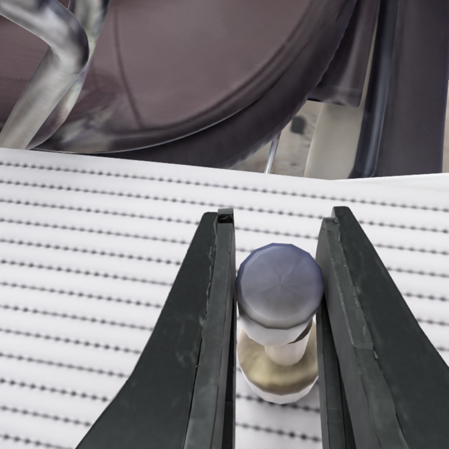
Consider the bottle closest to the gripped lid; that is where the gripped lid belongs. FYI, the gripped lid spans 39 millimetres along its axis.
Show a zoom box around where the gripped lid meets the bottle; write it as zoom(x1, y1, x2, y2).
zoom(190, 190, 380, 380)
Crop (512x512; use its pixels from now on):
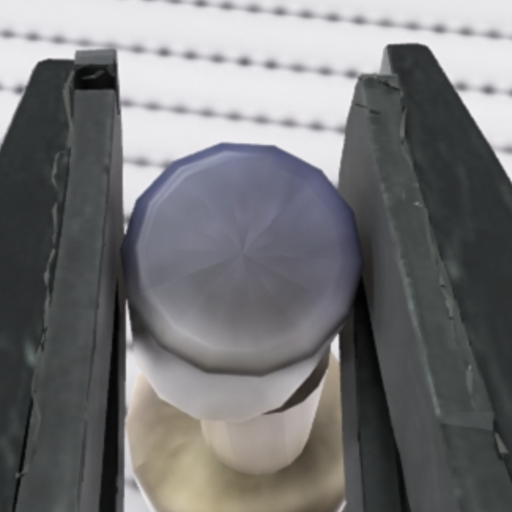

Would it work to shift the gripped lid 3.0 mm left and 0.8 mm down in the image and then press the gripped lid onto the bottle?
No. That move goes the wrong way. Swing the gripped lid's rear end 7.8° up in the image, pivoting on its lower end. Move the gripped lid 3.0 mm right and 0.8 mm down in the image. Then push it straight on.
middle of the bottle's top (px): [260, 343]
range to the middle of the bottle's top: 11.7 cm
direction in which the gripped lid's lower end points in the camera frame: [0.07, 0.28, 0.96]
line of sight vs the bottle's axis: 13.5°
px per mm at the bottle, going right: 11.9

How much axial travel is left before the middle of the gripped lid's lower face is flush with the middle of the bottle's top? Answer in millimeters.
Unclear when looking along the axis: probably 0 to 6 mm. A look from the side would help.
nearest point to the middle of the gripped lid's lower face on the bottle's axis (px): [260, 337]
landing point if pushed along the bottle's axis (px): [224, 334]
